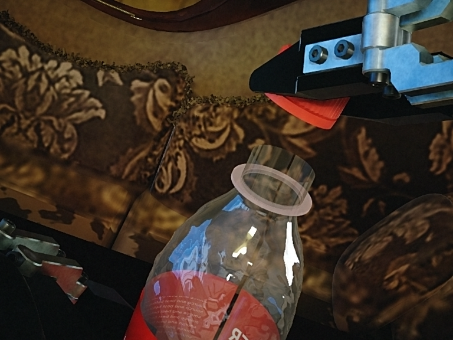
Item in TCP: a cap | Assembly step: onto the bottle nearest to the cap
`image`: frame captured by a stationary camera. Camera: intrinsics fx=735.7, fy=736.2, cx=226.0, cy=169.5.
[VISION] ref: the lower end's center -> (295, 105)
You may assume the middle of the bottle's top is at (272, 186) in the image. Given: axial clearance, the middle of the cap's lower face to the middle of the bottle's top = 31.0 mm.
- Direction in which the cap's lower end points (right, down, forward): [-0.49, 0.81, 0.32]
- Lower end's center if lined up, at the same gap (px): (305, 115)
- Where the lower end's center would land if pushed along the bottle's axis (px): (264, 175)

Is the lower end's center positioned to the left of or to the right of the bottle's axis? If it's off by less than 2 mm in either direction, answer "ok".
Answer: Left

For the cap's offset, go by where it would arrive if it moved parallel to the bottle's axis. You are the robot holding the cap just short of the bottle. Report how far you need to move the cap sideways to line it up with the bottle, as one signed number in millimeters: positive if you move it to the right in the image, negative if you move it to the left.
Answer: +5 mm

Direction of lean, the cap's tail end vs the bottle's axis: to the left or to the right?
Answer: Right

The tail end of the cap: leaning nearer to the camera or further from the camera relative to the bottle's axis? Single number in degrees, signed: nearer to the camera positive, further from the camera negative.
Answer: -8

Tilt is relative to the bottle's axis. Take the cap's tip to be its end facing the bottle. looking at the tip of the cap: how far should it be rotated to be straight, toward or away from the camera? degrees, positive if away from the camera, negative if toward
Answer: +8°

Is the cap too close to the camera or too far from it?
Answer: Too far
